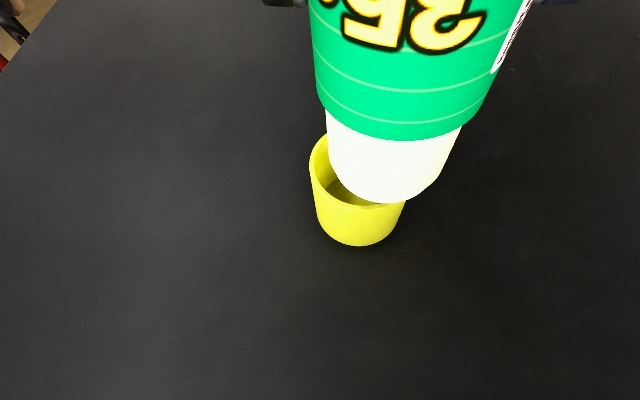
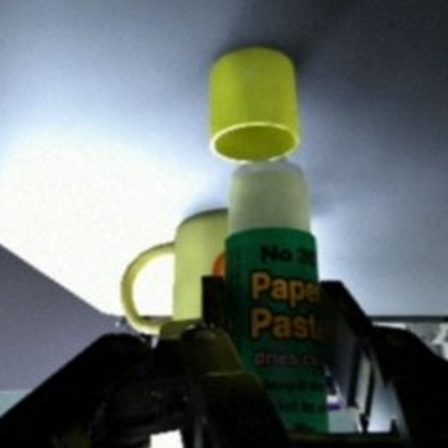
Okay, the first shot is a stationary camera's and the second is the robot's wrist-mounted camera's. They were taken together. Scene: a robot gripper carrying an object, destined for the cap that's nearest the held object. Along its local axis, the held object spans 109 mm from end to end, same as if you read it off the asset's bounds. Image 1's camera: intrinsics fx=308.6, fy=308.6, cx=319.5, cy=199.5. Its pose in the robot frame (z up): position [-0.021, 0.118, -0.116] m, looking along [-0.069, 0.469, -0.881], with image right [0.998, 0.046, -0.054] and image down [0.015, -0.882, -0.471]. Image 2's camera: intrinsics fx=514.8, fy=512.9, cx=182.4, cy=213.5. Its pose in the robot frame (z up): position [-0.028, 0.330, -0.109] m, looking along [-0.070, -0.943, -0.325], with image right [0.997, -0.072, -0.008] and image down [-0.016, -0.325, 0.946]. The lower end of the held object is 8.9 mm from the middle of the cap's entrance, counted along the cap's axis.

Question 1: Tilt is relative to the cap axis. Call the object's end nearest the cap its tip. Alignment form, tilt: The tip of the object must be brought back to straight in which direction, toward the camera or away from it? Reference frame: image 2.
The tip must be brought back 2.3° toward the camera.
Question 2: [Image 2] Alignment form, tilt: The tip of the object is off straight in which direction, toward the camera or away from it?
The tip is off straight by 2.3° away from the camera.
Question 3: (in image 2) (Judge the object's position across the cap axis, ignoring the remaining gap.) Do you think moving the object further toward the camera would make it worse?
No
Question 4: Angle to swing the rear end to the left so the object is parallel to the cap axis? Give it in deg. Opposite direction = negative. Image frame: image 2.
-0.7
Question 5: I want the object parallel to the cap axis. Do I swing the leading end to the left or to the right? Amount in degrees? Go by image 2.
0.7° left
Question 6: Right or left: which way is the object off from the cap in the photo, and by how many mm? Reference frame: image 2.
Right, 3.9 mm
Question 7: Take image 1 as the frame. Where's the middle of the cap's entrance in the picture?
(362, 162)
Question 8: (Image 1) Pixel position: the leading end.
(383, 161)
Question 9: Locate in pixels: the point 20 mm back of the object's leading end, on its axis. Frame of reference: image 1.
(394, 98)
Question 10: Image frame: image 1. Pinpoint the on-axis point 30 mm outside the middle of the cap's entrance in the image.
(372, 75)
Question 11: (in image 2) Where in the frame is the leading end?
(267, 174)
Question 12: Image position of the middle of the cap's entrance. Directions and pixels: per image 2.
(254, 144)
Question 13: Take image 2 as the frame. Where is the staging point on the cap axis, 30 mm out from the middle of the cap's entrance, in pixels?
(257, 227)
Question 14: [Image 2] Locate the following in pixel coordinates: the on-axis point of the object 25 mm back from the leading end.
(269, 243)
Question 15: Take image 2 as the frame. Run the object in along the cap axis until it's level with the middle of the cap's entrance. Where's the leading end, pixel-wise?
(266, 151)
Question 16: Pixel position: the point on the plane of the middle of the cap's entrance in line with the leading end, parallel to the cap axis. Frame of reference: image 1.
(379, 180)
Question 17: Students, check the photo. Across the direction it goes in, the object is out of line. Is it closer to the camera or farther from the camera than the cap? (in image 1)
Closer
